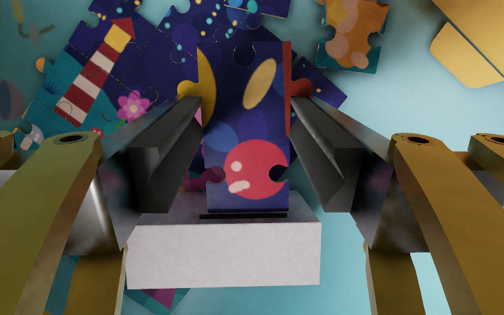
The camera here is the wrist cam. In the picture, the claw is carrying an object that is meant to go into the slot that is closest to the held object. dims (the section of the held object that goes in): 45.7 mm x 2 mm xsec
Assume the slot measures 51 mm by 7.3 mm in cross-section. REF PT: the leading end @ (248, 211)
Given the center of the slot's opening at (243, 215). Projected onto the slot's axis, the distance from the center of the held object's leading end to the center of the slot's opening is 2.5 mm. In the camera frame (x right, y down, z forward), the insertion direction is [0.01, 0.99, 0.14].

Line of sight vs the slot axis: 68°
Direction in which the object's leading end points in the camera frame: [0.02, 0.97, 0.23]
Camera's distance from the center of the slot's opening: 14.3 cm
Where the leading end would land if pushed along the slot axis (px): (248, 215)
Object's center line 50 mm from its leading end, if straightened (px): (247, 122)
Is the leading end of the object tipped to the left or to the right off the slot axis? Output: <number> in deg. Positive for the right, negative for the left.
+1
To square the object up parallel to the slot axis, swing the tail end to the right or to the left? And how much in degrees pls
Right, 1°
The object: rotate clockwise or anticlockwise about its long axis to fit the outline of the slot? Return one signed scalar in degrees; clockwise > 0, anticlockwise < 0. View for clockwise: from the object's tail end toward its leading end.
-1
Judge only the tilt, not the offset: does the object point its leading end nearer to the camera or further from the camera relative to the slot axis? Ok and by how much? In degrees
Further, 5°
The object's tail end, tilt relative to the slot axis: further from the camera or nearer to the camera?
Nearer
